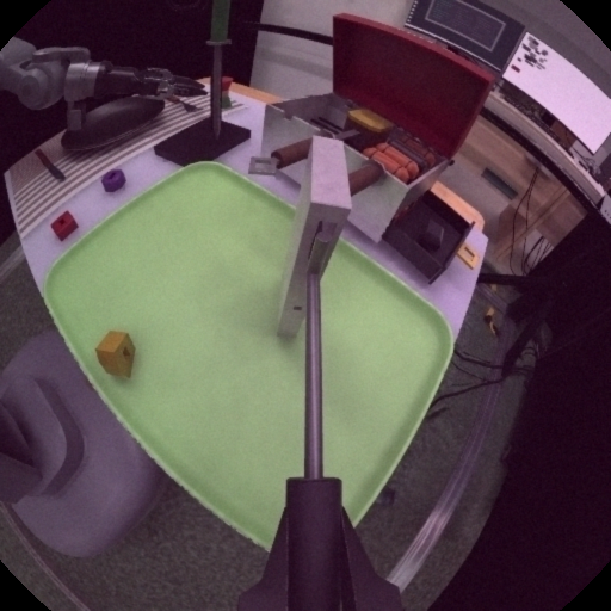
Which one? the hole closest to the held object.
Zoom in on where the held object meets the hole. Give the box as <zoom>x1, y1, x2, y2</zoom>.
<zoom>90, 170, 440, 520</zoom>
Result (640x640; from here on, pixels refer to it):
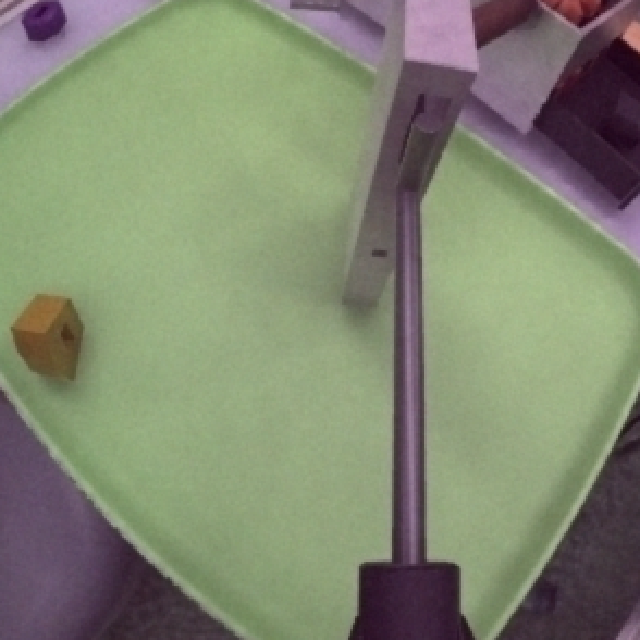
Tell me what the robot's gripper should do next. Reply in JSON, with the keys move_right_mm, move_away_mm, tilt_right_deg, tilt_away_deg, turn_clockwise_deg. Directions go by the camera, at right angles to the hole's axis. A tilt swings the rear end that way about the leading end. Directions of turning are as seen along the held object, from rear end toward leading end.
{"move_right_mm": 1.5, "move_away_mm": 0.0, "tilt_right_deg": -2, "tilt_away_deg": 5, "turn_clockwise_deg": 1}
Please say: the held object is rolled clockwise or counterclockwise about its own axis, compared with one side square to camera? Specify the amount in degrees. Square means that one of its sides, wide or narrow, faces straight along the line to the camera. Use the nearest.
clockwise, 12 deg
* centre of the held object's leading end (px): (415, 153)
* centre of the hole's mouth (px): (422, 135)
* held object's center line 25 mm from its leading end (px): (417, 239)
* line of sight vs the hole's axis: 50 deg
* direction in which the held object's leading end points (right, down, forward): [0.01, -0.85, 0.53]
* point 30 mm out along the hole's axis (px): (421, 241)
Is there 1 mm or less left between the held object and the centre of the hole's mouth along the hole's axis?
no
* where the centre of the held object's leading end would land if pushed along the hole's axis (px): (415, 134)
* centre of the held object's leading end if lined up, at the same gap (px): (422, 153)
